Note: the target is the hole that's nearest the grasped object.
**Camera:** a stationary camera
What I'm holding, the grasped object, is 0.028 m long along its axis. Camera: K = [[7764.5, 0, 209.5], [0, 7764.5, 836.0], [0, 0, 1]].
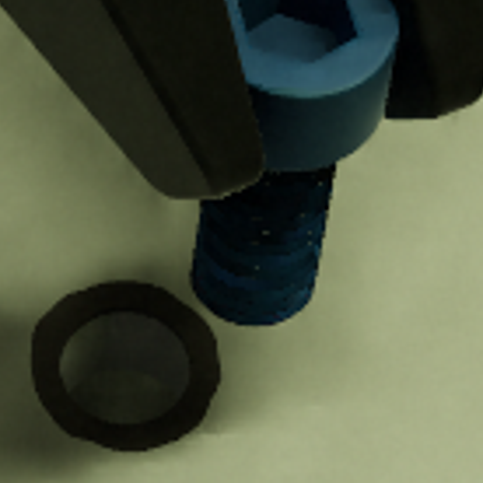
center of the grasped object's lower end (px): [252, 281]
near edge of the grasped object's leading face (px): [249, 332]
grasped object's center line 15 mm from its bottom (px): [275, 142]
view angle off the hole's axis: 26°
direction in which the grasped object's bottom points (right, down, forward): [-0.10, 0.53, 0.84]
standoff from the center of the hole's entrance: 12.3 mm
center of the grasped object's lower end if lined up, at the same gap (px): [130, 284]
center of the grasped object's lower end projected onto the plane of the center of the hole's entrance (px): [244, 361]
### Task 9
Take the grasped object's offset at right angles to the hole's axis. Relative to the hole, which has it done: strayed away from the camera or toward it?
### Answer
away
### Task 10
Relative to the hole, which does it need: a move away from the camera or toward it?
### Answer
toward
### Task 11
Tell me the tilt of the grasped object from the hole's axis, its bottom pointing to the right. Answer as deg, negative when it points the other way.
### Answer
-3
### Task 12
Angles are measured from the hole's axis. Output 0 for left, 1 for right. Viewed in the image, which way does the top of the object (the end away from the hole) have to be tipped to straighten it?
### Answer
0
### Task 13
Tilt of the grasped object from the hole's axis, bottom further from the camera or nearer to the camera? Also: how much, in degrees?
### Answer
10° nearer
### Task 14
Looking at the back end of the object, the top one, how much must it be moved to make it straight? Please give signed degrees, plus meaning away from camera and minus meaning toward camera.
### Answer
-10°
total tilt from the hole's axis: 11°
